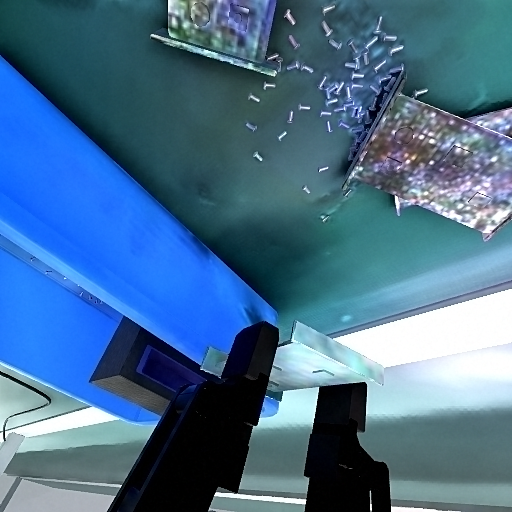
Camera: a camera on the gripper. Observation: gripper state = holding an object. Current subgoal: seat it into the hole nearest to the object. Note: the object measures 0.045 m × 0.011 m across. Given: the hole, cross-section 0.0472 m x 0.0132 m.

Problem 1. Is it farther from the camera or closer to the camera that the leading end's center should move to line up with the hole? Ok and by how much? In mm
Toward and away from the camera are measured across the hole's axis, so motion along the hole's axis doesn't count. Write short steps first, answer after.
Leading end at [244, 374], hole at [179, 378]
Gap along the axis ≈ 46.6 mm
Pushed straight in, it lands at [181, 385]
Its miss has a component of 1.3 px farther from the camera
Scale that way ≈ 1.46 px/mm
Offset = 1.3 / 1.46 = 0.9 mm
=> 0.9 mm closer
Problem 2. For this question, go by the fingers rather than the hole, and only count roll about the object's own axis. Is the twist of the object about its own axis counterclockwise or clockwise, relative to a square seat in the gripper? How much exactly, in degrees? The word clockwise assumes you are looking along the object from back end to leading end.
3 degrees counterclockwise
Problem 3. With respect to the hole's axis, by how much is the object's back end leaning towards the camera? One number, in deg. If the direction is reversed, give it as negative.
19
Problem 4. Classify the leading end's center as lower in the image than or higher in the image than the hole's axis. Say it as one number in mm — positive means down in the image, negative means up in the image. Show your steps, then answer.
Leading end at [244, 374], hole at [179, 378]
Gap along the axis ≈ 46.6 mm
Pushed straight in, it lands at [181, 385]
Its miss has a component of 6.7 px down in the image
Scale that way ≈ 1.91 px/mm
Offset = 6.7 / 1.91 = 3.5 mm
=> 3.5
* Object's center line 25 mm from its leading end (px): [274, 368]
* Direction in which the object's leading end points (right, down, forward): [-0.53, 0.39, 0.75]
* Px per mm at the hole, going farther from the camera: 1.5
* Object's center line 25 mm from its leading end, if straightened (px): [287, 367]
